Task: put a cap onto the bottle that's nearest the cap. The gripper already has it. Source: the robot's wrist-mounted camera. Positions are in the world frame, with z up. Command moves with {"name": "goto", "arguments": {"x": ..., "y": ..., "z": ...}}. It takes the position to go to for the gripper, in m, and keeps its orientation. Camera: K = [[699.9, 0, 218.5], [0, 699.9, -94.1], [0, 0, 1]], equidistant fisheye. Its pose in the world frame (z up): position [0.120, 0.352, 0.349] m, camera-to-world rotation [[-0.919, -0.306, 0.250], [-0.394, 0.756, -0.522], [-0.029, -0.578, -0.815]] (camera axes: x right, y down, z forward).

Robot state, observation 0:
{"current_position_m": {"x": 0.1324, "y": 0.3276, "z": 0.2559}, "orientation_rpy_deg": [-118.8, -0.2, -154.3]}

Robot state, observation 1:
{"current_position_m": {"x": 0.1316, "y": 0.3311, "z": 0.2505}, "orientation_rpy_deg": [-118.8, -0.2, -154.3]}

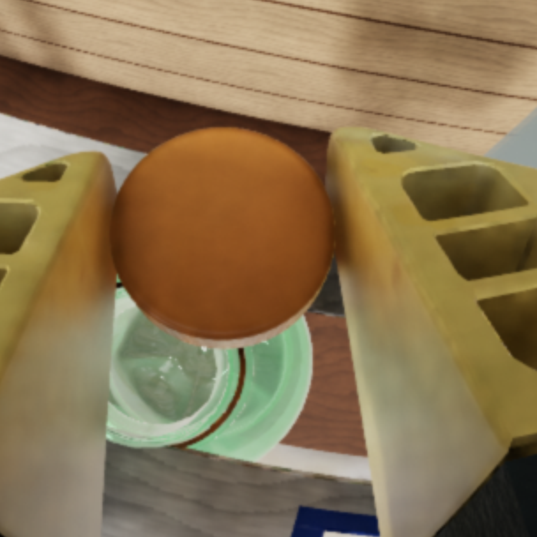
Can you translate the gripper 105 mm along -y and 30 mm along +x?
{"name": "goto", "arguments": {"x": 0.1616, "y": 0.2261, "z": 0.2505}}
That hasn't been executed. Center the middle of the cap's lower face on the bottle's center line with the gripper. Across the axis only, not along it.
{"name": "goto", "arguments": {"x": 0.1355, "y": 0.3525, "z": 0.2505}}
